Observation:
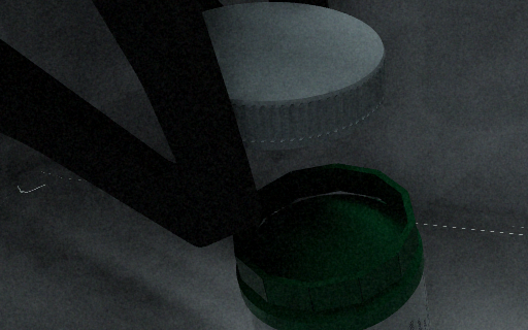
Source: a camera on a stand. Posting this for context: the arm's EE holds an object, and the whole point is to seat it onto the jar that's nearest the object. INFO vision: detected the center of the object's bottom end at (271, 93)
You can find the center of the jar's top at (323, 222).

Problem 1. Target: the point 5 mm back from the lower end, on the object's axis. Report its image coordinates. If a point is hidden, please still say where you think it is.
(270, 68)
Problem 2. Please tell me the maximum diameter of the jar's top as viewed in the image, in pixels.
184 px
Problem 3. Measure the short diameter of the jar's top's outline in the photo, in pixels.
119 px
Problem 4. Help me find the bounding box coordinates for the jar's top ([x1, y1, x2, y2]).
[232, 163, 414, 287]
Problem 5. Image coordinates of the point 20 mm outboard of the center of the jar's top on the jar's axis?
(307, 140)
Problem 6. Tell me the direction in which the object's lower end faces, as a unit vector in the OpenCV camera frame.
[-0.05, 0.84, 0.53]
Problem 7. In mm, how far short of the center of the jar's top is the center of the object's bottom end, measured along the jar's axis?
27 mm
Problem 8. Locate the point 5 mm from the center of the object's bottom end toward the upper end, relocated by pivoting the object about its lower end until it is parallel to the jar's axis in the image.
(266, 70)
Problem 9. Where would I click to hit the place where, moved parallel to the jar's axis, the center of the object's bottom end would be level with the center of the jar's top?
(296, 206)
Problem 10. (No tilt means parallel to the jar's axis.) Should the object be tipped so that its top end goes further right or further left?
left
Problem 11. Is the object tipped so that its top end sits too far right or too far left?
right
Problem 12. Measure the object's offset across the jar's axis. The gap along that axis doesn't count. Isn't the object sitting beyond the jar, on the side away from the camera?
Yes
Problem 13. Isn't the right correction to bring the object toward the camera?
Yes
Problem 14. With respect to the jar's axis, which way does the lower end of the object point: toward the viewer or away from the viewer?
toward
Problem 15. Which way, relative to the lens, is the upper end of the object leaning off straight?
Away from the lens
